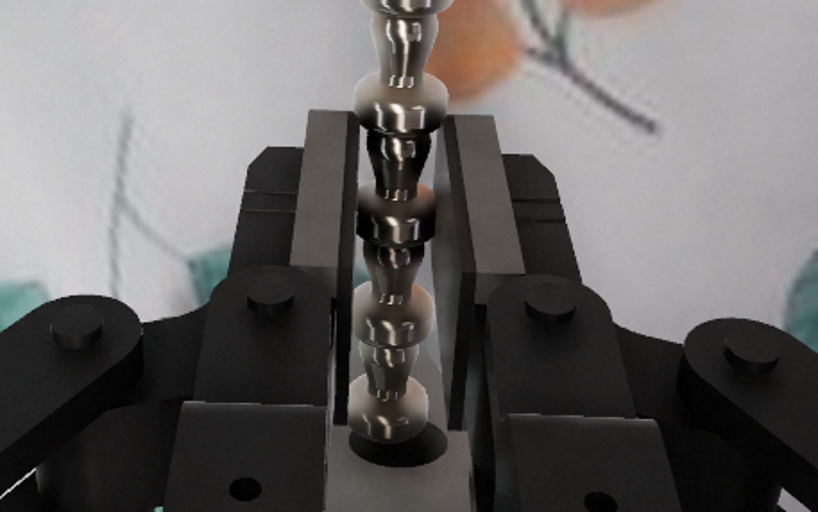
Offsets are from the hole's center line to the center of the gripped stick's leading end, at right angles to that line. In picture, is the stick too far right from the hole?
No
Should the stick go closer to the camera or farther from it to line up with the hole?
Farther
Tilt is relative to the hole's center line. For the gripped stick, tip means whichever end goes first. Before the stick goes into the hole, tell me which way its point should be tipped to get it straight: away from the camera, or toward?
Toward
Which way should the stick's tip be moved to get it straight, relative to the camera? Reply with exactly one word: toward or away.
toward
